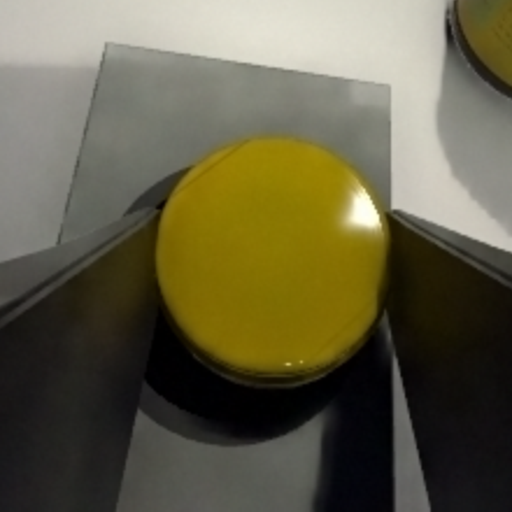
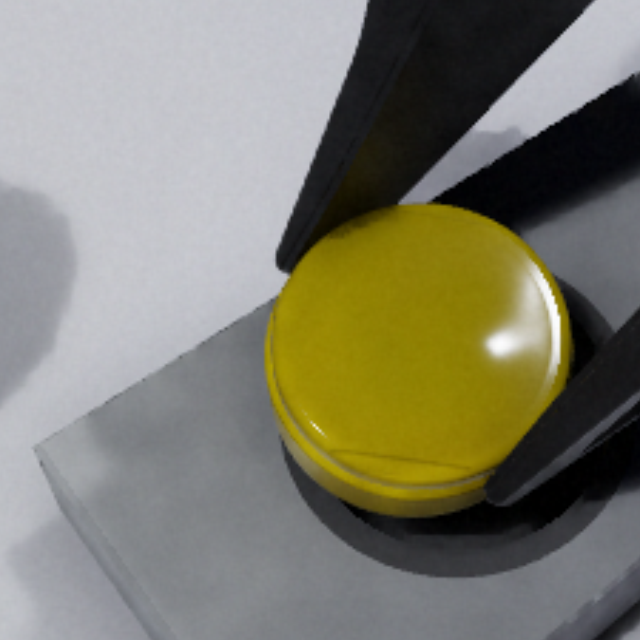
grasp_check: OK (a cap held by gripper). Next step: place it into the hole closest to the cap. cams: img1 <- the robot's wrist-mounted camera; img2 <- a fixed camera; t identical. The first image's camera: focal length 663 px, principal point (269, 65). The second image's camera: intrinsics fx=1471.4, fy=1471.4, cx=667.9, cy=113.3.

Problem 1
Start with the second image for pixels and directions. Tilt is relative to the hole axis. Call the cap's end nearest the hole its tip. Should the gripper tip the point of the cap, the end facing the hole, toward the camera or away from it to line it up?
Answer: Toward the camera
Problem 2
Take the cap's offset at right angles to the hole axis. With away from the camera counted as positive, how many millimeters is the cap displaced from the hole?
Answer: 2.1 mm
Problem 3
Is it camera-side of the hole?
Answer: No.
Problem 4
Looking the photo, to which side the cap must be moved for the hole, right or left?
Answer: Right
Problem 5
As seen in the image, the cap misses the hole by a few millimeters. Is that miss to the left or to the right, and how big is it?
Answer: To the left, 6.5 mm
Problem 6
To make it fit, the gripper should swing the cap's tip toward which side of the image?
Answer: Right
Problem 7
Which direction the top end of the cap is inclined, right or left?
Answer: It is inclined to the right.
